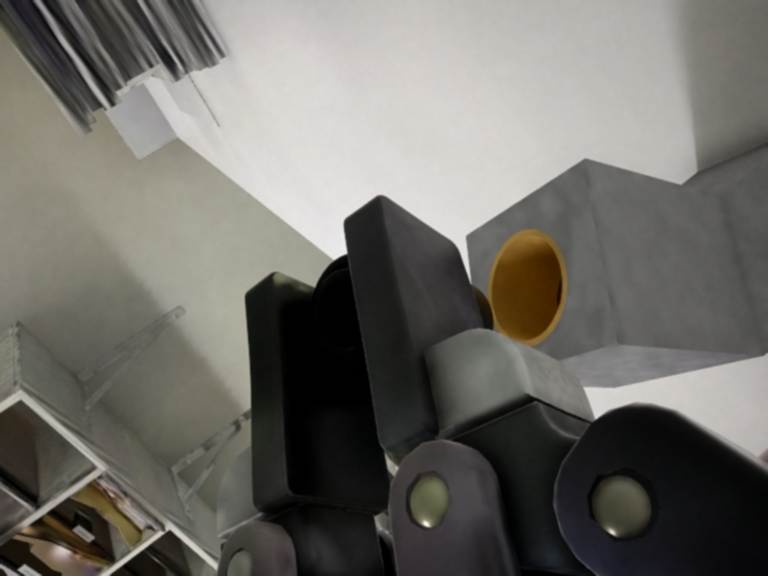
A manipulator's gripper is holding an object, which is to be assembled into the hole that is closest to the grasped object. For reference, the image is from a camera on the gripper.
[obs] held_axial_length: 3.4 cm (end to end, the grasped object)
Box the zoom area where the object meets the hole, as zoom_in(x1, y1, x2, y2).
zoom_in(230, 90, 700, 560)
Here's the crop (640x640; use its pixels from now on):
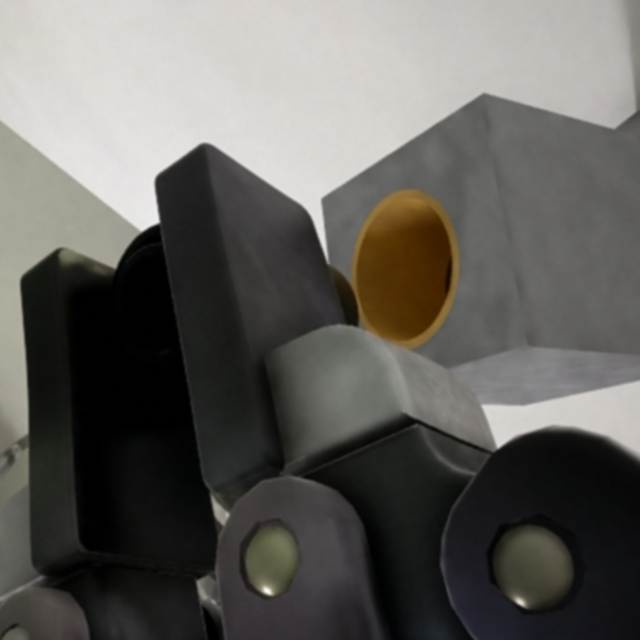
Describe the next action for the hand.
Tilt the object's rear end 23° farther from the camera, pivoting on its leading end. Shift the object 8.6 mm up in the image. Then guide it straight in.
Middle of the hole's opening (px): (400, 269)
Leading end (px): (310, 317)
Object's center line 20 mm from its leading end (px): (227, 309)
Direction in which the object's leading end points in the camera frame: [0.62, 0.09, 0.78]
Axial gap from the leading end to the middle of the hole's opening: 16.8 mm
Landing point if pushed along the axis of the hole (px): (398, 324)
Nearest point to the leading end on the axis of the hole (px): (313, 258)
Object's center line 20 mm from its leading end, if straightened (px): (187, 306)
